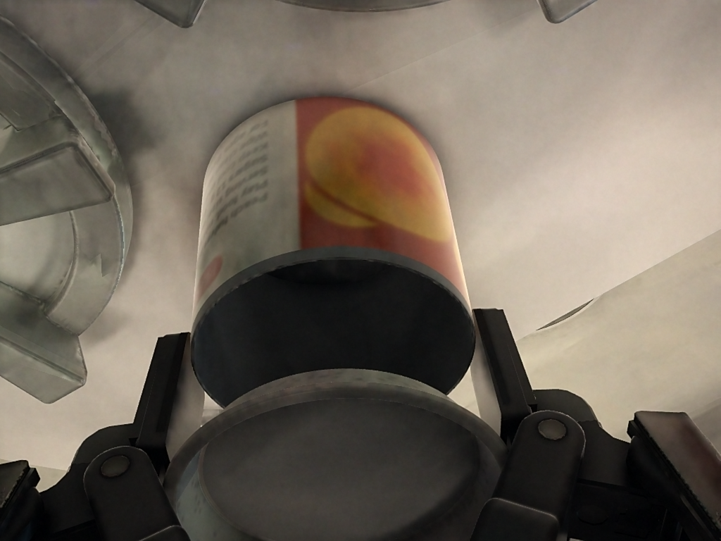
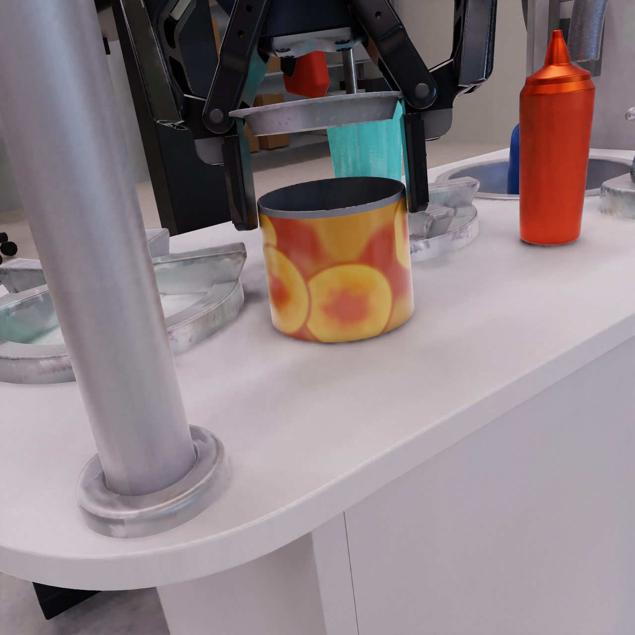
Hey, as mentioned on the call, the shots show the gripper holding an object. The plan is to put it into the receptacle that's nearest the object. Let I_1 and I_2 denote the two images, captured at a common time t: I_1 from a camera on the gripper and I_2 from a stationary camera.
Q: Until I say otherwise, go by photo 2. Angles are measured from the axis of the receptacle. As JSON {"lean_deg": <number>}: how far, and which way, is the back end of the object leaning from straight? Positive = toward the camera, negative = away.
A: {"lean_deg": -7}
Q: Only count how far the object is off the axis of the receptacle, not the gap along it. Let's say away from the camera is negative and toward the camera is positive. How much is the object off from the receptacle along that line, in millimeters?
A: +1.2 mm
